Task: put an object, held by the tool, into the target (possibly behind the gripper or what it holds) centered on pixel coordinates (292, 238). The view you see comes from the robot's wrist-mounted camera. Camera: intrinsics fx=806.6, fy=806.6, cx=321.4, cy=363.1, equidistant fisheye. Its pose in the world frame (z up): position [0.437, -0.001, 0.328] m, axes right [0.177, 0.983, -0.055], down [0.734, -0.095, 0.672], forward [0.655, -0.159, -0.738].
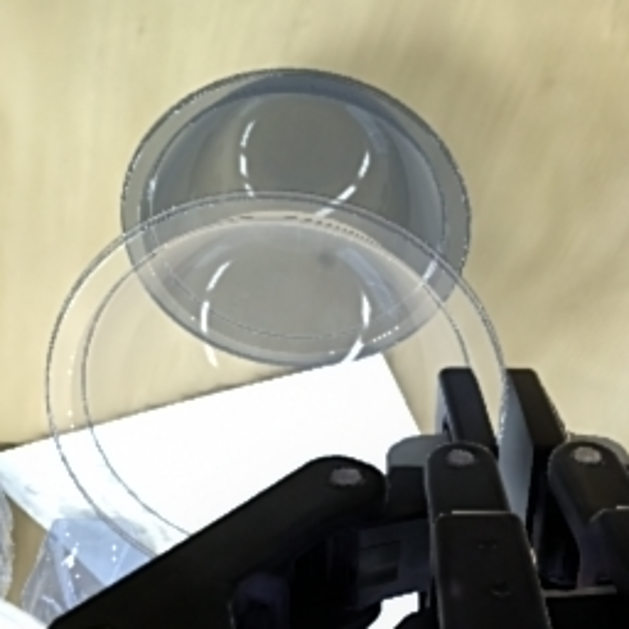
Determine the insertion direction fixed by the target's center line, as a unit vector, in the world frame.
[0.00, 0.00, -1.00]

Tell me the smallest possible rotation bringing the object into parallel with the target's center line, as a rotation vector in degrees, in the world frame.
[4, 14, 0]

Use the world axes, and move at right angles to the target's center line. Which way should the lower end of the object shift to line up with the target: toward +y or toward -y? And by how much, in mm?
2.0 mm +y

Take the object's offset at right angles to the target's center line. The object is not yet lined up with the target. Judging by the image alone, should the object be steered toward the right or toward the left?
Toward the left

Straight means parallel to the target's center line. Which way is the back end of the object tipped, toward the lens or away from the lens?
Toward the lens

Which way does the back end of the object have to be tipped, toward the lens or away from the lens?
Away from the lens

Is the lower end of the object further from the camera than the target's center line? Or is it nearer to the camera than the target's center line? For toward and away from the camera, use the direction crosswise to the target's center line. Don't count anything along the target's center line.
Further

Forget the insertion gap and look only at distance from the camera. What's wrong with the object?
Too far from the camera.
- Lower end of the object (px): [287, 316]
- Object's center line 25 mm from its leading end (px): [281, 360]
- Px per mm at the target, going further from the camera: 3.0
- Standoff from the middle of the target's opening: 19.4 mm
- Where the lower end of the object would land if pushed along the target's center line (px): [293, 273]
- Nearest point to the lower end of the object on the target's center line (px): [286, 280]
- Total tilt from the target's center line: 15°
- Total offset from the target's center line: 11.8 mm
